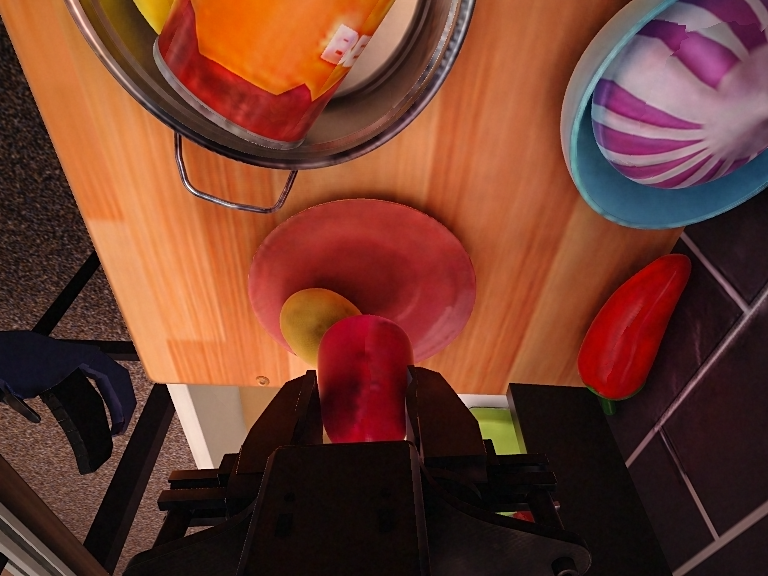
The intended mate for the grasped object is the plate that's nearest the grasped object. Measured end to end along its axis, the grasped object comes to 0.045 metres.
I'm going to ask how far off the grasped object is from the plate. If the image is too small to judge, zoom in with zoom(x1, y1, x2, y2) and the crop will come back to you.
zoom(110, 80, 540, 510)
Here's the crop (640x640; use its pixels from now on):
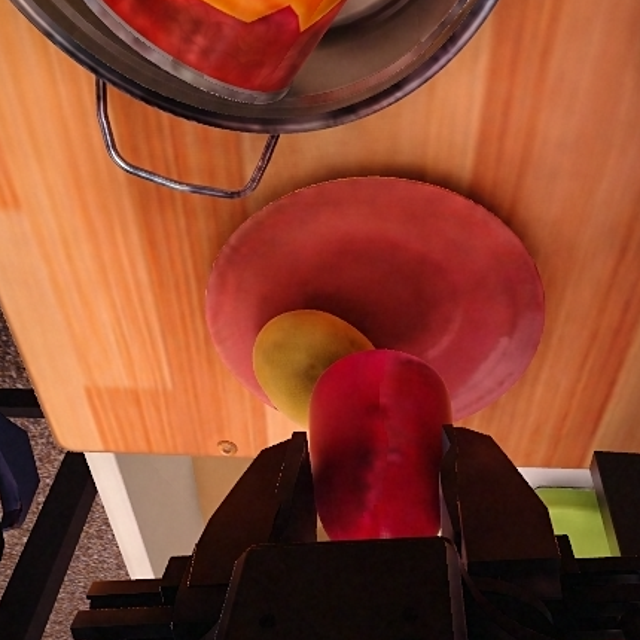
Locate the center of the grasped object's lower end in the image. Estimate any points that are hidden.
(383, 403)
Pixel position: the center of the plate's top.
(376, 321)
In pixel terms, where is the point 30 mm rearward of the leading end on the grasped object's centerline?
(384, 499)
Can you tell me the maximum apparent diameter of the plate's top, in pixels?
294 px
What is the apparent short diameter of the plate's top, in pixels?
221 px
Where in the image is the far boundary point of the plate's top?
(374, 417)
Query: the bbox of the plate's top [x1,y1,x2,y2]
[230, 194, 523, 417]
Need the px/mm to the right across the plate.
3.4
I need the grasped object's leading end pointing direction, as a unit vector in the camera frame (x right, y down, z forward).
[-0.03, -0.63, 0.77]
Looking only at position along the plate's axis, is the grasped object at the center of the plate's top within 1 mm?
no
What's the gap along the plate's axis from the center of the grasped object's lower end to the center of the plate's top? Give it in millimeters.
28.1 mm
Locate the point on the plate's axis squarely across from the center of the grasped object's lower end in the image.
(373, 393)
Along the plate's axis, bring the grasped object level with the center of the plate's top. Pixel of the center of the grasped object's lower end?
(385, 331)
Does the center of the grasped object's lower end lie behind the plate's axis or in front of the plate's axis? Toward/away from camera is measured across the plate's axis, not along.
behind
